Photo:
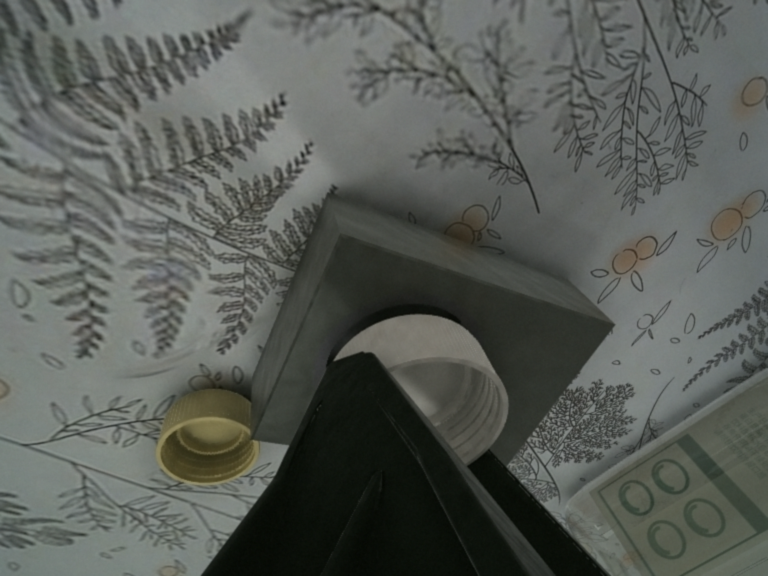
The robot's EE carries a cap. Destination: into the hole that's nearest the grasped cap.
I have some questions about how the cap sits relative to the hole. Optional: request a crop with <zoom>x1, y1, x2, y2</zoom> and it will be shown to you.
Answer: <zoom>210, 140, 510, 440</zoom>
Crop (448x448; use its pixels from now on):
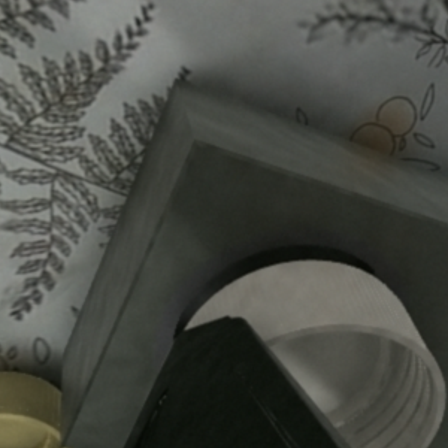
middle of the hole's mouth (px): (285, 340)
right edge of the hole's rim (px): (392, 301)
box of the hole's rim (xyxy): [172, 244, 393, 422]
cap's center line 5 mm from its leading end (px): (298, 374)
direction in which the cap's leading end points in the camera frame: [-0.18, -0.53, 0.83]
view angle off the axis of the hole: 43 degrees
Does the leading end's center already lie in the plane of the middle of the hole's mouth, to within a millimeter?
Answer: no
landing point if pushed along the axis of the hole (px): (279, 321)
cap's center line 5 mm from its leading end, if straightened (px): (299, 374)
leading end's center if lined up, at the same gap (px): (297, 373)
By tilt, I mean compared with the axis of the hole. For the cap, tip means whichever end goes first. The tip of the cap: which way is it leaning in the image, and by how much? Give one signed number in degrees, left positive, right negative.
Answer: -2°
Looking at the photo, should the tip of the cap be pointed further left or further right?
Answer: It should be pointed further left.
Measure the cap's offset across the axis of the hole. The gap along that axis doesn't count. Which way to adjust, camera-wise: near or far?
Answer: Far.
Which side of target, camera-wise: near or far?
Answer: Near.
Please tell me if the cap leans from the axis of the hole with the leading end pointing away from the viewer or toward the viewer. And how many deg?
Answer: toward, 1 degree
